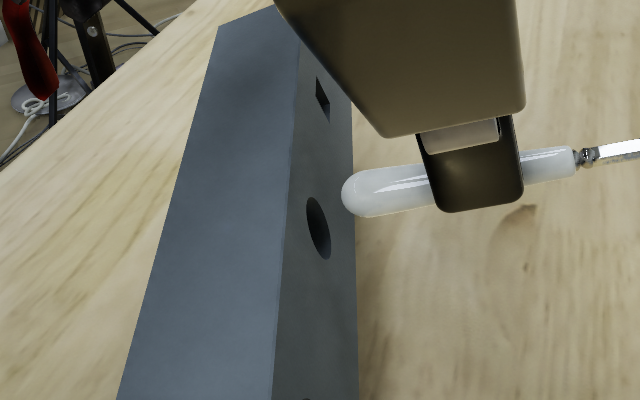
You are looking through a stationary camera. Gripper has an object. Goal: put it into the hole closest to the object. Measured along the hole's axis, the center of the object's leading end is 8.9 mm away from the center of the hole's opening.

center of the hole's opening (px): (319, 228)
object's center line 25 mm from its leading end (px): (430, 183)
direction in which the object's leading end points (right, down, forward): [-0.94, 0.16, 0.29]
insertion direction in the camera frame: [-0.92, 0.27, 0.28]
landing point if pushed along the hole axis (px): (312, 206)
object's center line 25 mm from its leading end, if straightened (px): (428, 172)
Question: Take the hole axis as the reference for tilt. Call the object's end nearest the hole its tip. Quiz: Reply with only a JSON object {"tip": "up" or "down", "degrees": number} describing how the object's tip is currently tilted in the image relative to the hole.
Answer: {"tip": "up", "degrees": 7}
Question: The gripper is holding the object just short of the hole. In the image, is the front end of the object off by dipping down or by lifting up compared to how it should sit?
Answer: up
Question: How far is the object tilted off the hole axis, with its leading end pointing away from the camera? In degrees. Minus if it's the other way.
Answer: 1
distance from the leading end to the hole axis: 6.5 mm
